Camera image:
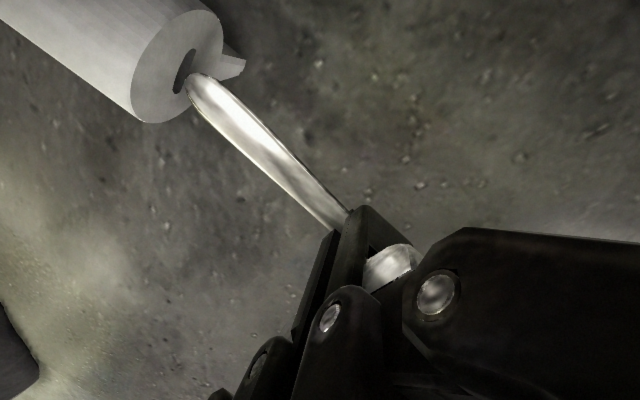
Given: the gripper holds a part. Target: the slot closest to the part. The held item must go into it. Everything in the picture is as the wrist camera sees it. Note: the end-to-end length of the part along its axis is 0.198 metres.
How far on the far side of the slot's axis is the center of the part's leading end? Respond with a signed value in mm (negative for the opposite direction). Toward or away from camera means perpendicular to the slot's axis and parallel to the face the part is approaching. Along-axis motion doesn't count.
2

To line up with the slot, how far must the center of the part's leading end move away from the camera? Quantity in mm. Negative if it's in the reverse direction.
-2

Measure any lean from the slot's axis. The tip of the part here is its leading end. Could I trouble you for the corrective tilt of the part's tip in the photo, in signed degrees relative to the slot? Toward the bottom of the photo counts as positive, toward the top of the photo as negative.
+5°

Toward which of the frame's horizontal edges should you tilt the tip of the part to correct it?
Toward the bottom edge

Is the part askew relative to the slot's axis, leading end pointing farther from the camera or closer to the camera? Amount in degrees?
farther, 2°

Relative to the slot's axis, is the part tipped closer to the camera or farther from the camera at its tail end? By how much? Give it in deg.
closer, 2°

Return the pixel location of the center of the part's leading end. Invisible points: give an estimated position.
[188, 78]

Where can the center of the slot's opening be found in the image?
[182, 72]

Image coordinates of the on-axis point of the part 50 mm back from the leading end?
[317, 197]

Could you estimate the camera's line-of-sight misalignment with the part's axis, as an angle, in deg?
63°

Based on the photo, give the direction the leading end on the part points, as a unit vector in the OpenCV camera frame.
[-0.73, -0.67, -0.11]

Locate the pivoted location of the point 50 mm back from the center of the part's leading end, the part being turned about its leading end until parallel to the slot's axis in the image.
[326, 185]

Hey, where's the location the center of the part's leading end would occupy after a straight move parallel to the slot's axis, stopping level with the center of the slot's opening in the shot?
[184, 76]
